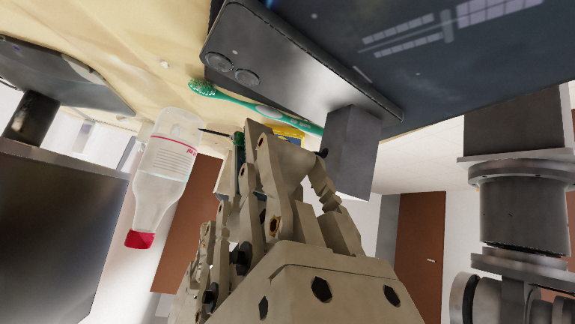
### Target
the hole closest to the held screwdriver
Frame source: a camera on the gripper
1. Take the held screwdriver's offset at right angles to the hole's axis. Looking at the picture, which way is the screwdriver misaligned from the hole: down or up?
Down
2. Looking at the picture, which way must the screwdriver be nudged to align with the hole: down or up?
Up
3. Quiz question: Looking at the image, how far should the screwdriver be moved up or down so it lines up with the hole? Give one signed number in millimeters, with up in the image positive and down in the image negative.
+5.3 mm
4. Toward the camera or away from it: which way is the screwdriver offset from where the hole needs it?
Away
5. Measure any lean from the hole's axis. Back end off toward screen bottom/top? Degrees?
Toward screen bottom, 6°
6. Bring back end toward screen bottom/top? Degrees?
Toward screen top, 6°
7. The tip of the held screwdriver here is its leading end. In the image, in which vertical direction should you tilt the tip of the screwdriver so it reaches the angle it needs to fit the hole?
Down
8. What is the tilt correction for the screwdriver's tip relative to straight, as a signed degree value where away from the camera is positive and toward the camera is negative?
-13°
